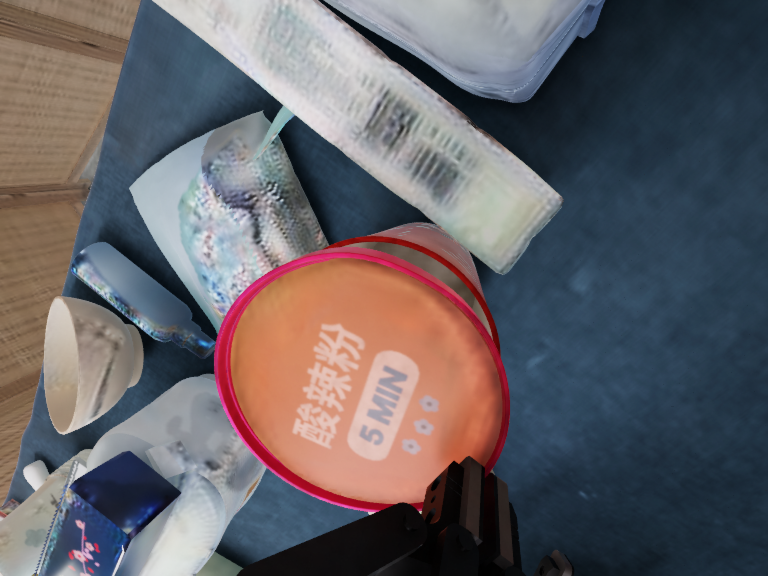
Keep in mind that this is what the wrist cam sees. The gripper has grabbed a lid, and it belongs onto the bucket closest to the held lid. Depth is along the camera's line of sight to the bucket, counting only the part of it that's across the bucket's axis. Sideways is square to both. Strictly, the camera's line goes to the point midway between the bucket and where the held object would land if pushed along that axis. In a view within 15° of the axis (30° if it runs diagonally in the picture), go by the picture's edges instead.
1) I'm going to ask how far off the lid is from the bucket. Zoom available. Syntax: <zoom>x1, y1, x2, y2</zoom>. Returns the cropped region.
<zoom>290, 176, 690, 576</zoom>
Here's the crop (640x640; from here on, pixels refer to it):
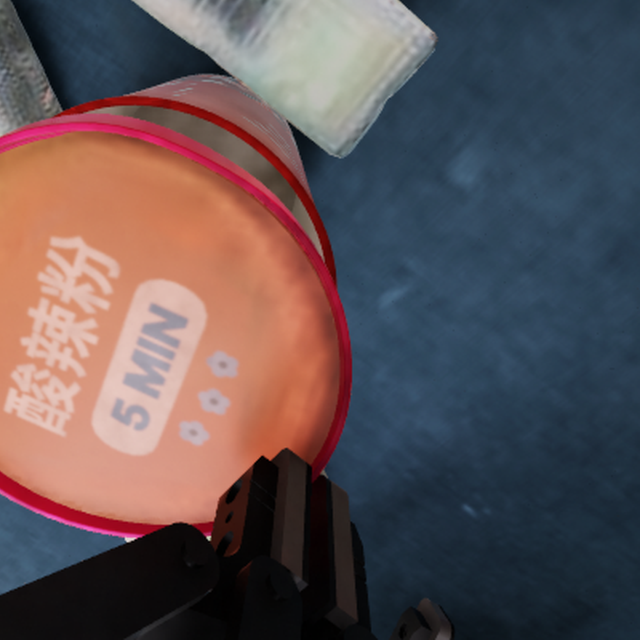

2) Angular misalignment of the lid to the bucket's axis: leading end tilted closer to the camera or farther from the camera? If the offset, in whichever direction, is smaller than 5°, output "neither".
neither

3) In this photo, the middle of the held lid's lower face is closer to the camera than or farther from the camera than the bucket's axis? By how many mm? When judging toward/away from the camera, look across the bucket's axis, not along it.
5 mm farther

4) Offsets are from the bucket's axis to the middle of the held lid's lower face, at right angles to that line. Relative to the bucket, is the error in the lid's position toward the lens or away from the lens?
Away from the lens
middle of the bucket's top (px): (146, 281)
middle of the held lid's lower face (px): (115, 331)
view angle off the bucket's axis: 32°
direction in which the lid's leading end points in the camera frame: [0.23, -0.30, 0.93]
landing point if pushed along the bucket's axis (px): (137, 292)
